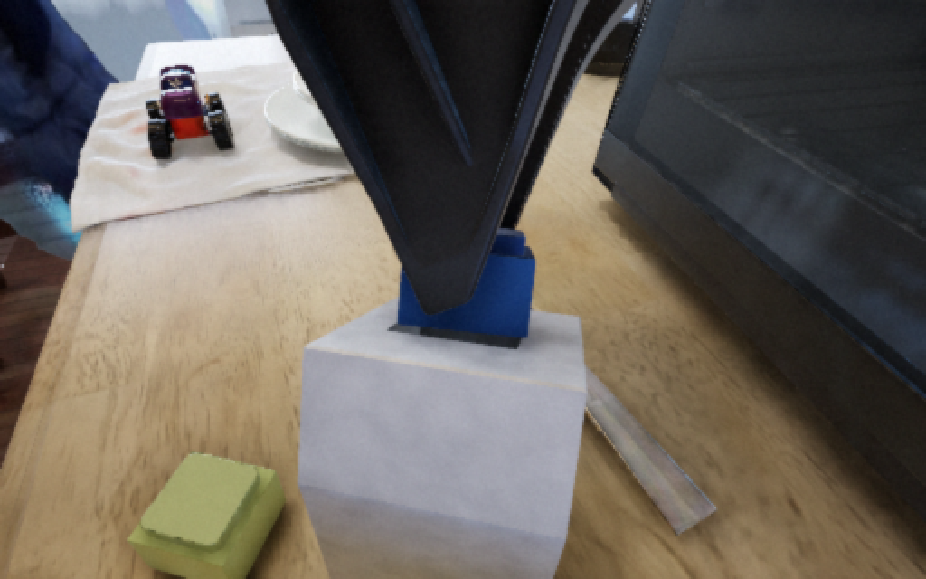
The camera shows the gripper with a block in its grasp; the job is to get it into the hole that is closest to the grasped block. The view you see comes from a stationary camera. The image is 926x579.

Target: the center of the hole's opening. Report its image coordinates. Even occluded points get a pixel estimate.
(463,324)
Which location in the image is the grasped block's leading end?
(466,316)
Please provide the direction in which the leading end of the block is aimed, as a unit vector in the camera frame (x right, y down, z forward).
[-0.08, 0.98, 0.18]
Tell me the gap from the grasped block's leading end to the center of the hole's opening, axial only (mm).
2.3 mm
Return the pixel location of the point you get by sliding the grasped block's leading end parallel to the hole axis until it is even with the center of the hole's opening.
(465,324)
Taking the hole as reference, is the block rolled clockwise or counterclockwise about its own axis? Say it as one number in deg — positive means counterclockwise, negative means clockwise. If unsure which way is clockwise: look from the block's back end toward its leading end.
+7
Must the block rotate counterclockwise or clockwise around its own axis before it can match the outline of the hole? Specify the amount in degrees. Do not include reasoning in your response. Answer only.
Clockwise, 7°
